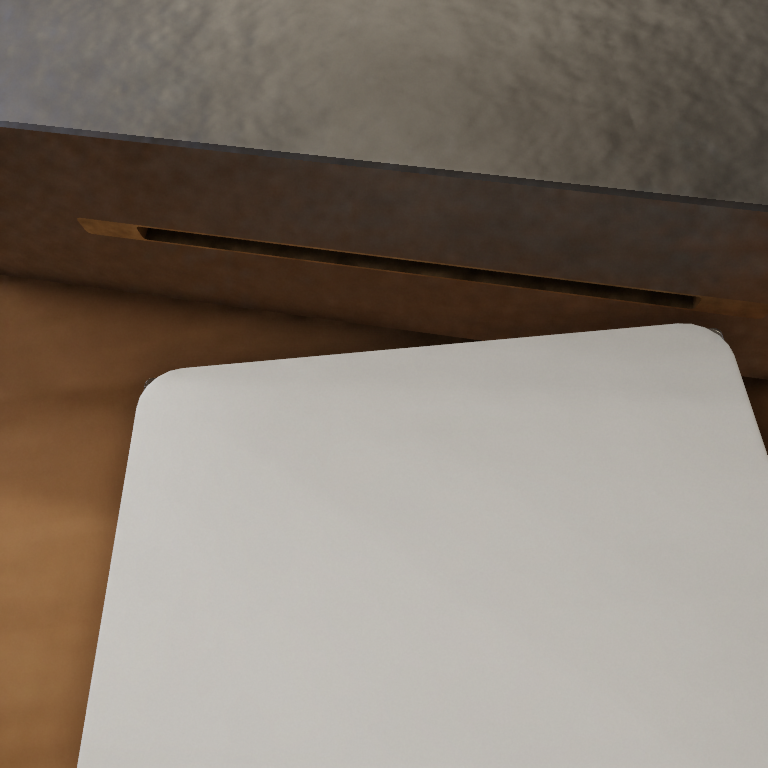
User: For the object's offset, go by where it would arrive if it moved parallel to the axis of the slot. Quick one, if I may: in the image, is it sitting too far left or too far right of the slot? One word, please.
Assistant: right

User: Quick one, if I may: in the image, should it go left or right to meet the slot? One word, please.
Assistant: left

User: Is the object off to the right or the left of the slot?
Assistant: It's off to the right.

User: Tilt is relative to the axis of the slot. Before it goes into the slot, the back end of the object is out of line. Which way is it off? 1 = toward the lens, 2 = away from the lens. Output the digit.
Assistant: 1

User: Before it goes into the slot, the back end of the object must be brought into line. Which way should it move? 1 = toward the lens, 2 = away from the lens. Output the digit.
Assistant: 2

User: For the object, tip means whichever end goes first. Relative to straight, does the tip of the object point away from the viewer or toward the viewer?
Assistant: away

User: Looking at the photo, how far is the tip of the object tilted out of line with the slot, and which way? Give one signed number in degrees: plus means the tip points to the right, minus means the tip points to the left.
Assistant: -11°

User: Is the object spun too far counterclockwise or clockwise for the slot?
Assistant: Counterclockwise

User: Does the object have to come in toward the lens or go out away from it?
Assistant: in
